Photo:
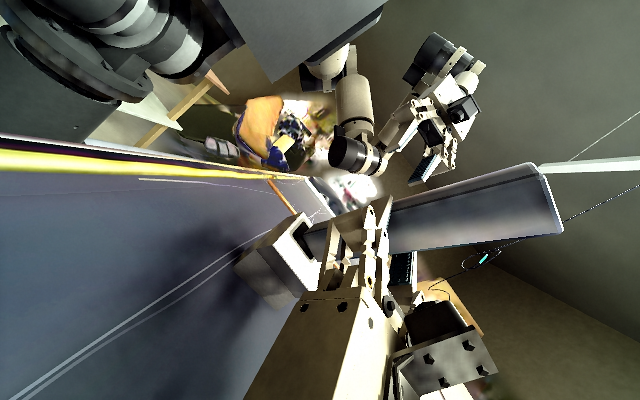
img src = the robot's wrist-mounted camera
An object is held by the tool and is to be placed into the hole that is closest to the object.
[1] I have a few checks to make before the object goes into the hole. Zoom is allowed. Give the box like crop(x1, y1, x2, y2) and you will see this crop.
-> crop(270, 130, 450, 310)
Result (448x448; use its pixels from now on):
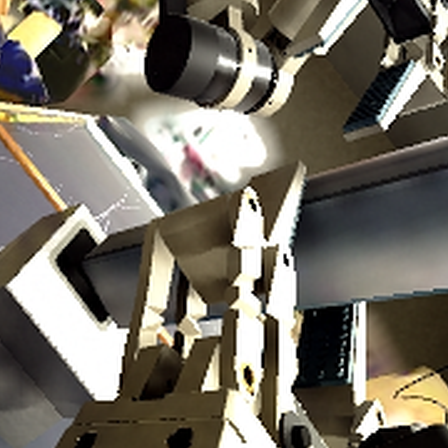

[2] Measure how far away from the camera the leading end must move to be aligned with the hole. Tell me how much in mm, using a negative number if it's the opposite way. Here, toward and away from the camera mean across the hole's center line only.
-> -6

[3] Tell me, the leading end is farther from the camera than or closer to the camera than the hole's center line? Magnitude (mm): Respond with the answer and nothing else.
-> 6 mm farther

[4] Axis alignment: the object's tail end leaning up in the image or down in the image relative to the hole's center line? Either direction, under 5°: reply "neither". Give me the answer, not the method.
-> neither

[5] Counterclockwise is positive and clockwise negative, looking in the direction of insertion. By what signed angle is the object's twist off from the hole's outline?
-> -7.2°

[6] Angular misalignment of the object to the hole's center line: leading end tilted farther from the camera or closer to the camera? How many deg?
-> 0.5° closer
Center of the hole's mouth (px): (92, 274)
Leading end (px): (112, 282)
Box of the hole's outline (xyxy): [52, 225, 128, 326]
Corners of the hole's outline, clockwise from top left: (83, 225), (128, 287), (101, 326), (52, 260)
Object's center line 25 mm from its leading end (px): (149, 274)
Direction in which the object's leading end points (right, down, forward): [-0.72, 0.28, 0.64]
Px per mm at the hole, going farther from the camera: 1.5
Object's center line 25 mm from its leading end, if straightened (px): (149, 274)
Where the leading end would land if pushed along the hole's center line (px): (103, 283)
